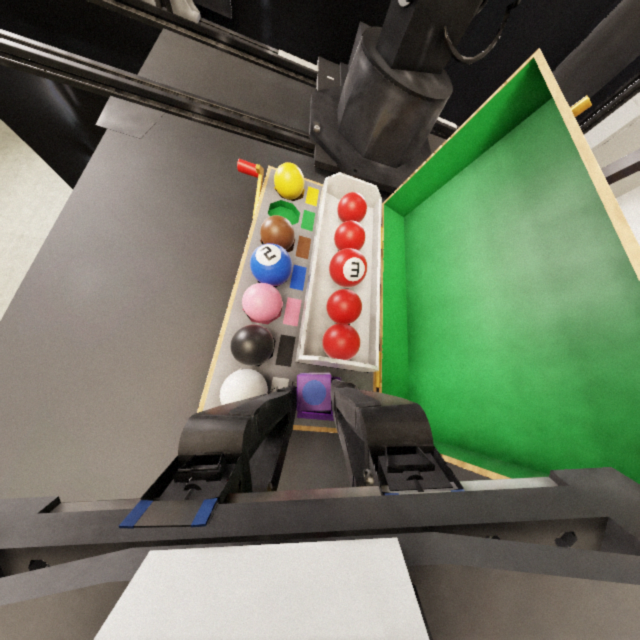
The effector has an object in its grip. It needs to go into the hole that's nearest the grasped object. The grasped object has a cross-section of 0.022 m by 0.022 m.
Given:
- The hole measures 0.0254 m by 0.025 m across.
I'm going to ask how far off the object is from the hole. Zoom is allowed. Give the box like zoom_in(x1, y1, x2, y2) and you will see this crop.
zoom_in(240, 330, 340, 430)
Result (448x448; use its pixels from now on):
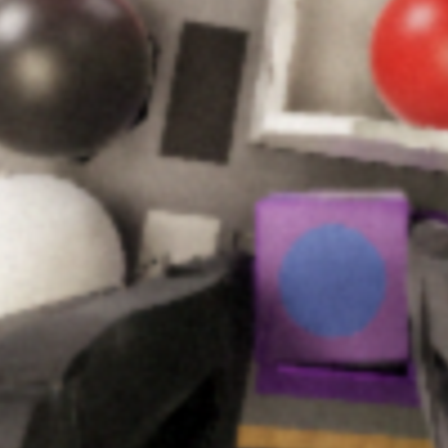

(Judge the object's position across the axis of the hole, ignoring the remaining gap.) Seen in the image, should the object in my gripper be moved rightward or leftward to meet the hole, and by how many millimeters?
Rightward, 5.7 mm

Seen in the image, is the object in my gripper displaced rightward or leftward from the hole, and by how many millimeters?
Leftward, 5.7 mm

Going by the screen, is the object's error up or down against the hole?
The error is up on the screen.

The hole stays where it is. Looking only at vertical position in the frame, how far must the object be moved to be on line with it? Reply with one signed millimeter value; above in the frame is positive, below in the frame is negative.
-6.5 mm

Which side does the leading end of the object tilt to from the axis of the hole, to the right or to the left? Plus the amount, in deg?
15 degrees right

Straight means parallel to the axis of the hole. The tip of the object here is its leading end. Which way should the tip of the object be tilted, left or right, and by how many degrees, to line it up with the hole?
Left, 15 degrees

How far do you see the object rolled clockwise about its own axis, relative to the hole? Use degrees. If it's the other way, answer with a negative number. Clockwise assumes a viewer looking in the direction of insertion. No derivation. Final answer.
-9

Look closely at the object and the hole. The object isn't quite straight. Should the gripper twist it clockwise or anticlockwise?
clockwise

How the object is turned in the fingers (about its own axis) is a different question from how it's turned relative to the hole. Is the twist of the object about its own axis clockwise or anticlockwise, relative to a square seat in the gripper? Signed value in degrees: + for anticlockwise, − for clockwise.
-2

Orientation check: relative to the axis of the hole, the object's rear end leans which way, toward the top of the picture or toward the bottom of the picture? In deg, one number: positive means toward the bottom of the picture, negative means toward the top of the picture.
5

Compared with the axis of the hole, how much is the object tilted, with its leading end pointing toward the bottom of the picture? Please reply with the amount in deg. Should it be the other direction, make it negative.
-5
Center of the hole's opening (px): (359, 298)
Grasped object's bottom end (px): (337, 260)
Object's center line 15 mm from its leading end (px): (334, 273)
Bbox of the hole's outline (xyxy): [275, 213, 436, 386]
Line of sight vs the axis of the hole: 16 degrees
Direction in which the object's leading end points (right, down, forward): [0.01, 0.22, 0.98]

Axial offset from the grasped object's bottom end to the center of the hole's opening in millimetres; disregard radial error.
Hard to tell from this far: roughly 1 to 18 mm. A closer look would help.
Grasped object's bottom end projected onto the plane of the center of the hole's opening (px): (327, 259)
